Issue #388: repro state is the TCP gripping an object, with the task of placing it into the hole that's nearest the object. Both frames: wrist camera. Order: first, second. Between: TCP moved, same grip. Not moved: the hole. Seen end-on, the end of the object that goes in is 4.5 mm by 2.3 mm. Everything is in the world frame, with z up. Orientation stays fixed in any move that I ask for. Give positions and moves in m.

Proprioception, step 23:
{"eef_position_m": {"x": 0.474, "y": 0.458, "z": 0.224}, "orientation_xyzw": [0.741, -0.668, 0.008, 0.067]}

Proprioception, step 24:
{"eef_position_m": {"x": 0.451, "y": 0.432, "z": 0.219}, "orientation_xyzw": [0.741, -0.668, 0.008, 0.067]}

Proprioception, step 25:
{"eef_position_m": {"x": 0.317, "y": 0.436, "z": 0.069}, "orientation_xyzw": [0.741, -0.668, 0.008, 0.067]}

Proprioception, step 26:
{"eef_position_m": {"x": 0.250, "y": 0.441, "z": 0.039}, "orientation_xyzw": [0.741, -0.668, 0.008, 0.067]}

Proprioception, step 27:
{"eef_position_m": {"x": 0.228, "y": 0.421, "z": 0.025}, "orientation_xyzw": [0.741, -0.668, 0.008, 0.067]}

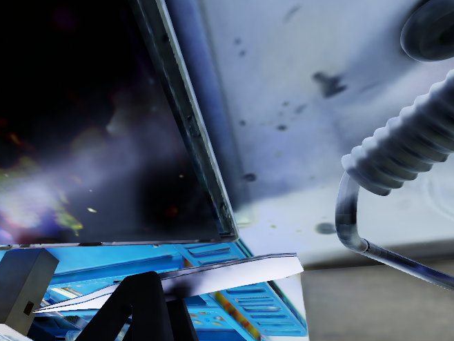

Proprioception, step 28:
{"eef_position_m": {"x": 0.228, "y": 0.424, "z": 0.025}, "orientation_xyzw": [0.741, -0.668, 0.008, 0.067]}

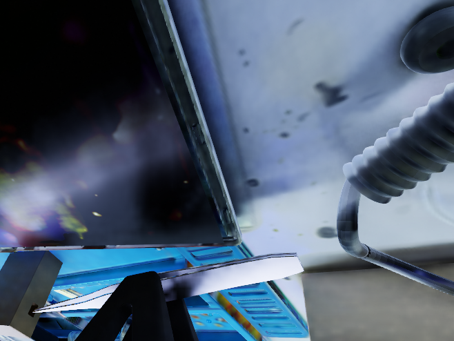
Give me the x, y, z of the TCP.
{"x": 0.228, "y": 0.424, "z": 0.025}
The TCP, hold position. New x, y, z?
{"x": 0.228, "y": 0.424, "z": 0.025}
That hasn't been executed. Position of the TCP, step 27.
{"x": 0.228, "y": 0.421, "z": 0.025}
